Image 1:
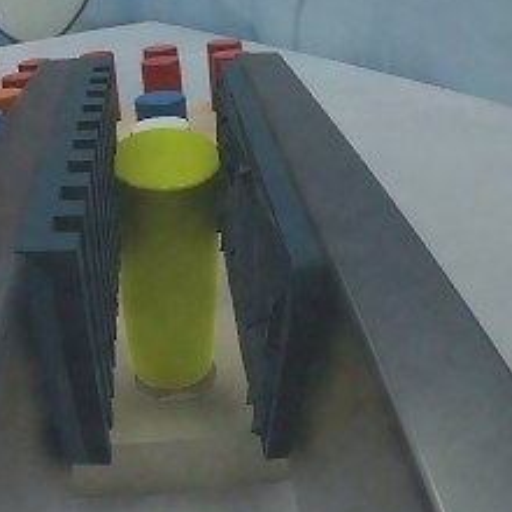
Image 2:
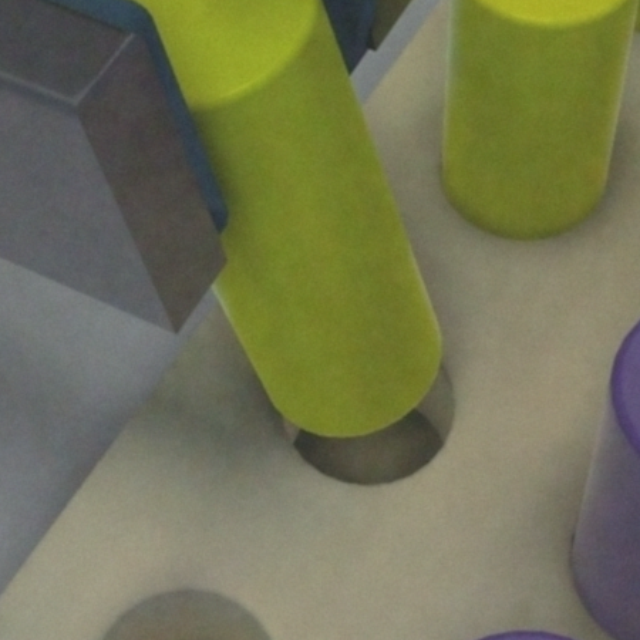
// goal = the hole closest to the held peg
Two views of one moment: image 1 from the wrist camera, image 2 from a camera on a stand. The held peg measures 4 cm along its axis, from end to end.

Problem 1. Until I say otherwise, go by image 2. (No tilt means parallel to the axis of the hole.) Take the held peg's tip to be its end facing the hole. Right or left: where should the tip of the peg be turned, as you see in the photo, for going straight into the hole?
left

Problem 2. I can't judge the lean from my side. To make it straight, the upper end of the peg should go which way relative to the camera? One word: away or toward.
toward

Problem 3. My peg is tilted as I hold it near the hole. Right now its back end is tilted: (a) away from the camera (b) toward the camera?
a

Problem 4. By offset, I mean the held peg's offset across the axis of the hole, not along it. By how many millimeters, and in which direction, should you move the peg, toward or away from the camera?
1 mm toward the camera

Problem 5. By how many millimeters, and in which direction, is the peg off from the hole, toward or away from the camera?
1 mm away from the camera

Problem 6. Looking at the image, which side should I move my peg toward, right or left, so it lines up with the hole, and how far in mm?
Right, 1 mm

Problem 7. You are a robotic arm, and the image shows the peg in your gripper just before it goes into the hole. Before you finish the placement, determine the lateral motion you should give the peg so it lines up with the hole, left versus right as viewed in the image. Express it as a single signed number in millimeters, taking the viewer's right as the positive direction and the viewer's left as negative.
+1 mm

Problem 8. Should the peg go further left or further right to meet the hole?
right
